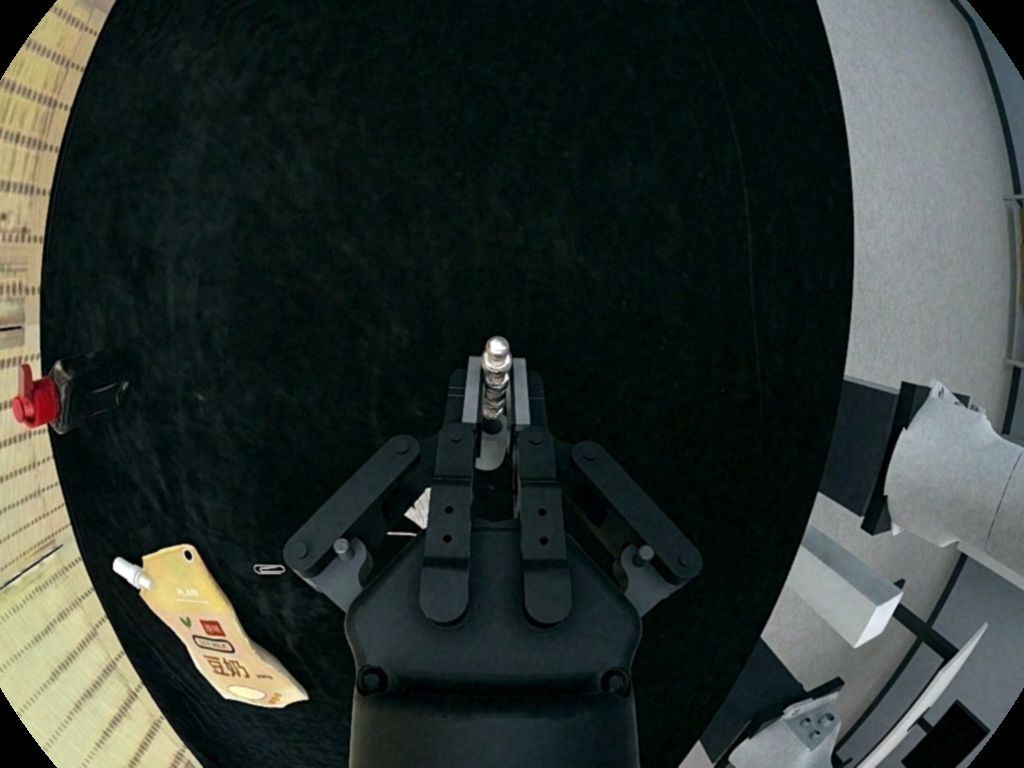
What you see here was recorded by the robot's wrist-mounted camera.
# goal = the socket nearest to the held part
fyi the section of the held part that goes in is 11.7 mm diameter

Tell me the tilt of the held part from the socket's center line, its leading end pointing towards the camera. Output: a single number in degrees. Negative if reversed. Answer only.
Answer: -25
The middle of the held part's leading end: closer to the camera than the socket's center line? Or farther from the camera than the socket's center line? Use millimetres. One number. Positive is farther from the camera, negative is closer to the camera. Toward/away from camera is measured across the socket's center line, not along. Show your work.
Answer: Leading end at (492, 410), socket at (491, 425)
Gap along the axis ≈ 6.2 mm
Pushed straight in, it lands at (491, 417)
Its miss has a component of 7.6 px farther from the camera
Scale that way ≈ 1.42 px/mm
Offset = 7.6 / 1.42 = 5.4 mm
Final answer: 5.4
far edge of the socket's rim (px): (493, 416)
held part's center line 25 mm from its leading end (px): (493, 395)
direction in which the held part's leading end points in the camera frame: [-0.07, 0.35, 0.94]
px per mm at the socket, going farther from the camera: 1.4
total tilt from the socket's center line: 25°
